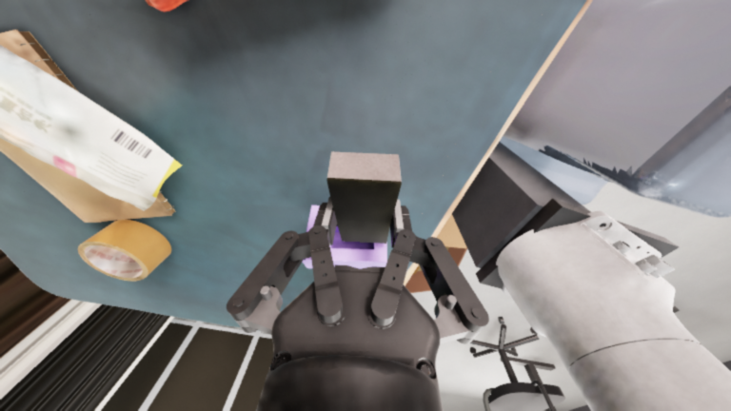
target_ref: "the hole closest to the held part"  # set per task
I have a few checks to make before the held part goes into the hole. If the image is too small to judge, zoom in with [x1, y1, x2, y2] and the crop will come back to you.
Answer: [300, 130, 440, 270]
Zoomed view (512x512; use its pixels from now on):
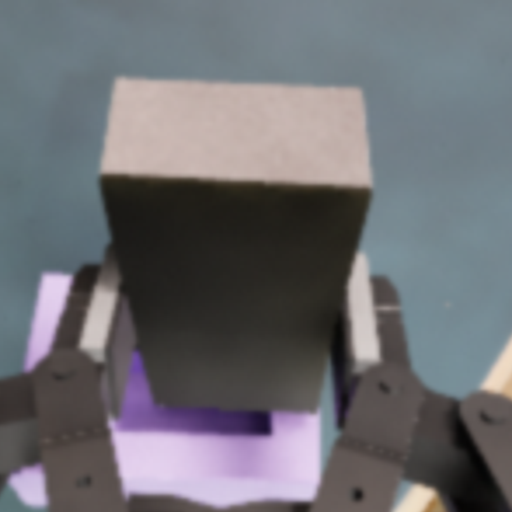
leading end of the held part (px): [238, 370]
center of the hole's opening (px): [190, 391]
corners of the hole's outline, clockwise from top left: [113, 350], [273, 354], [272, 436], [102, 431]
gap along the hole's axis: 8.2 mm
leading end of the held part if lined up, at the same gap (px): [188, 380]
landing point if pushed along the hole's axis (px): [238, 382]

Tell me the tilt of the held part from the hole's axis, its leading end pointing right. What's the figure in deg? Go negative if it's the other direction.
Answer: 0

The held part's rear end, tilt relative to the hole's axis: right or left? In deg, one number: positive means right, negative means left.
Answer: 0

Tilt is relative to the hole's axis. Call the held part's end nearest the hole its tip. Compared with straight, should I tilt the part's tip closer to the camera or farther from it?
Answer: Closer to the camera.

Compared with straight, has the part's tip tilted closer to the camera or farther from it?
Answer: Farther from the camera.

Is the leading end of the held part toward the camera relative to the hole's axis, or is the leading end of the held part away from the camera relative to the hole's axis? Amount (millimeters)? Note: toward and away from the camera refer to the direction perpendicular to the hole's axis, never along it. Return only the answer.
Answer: away, 1.6 mm
